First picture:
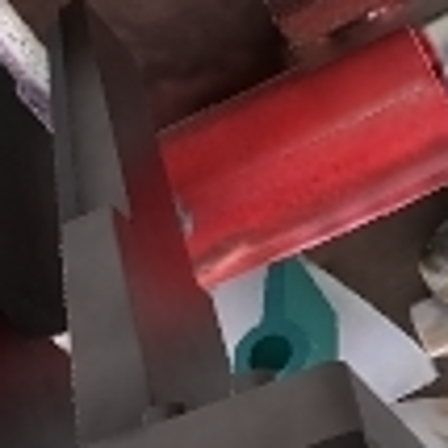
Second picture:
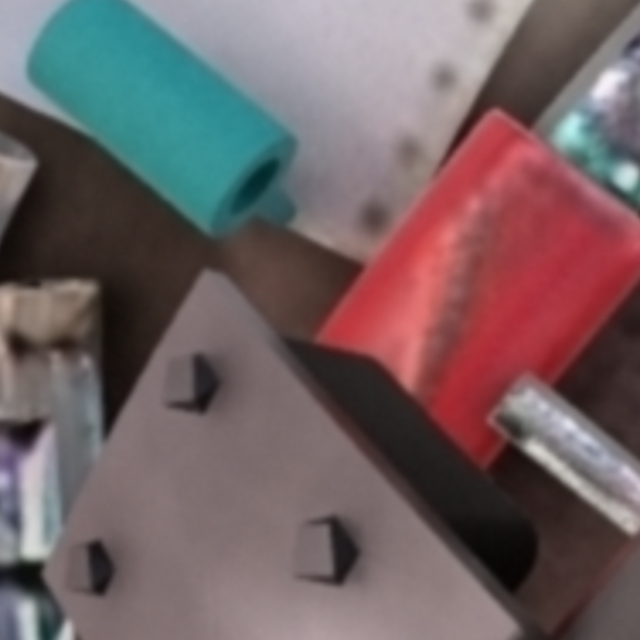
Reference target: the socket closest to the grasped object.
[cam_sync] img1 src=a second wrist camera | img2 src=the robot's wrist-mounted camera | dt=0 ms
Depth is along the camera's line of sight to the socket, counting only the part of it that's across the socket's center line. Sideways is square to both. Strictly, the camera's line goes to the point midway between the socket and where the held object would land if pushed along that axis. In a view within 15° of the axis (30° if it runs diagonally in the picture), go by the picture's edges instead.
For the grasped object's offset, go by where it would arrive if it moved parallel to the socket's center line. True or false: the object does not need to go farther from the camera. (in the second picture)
True

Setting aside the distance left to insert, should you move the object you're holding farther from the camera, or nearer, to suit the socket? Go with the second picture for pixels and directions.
Nearer
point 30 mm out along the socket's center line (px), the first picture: [211, 287]
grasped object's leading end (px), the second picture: [506, 395]
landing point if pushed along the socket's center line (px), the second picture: [258, 189]
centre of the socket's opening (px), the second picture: [254, 186]
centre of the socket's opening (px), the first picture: [269, 354]
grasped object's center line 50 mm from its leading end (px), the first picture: [7, 35]
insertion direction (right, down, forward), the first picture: [0.49, 0.64, 0.60]
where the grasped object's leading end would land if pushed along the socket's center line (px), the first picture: [269, 345]
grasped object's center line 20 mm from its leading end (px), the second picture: [615, 483]
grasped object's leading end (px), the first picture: [171, 230]
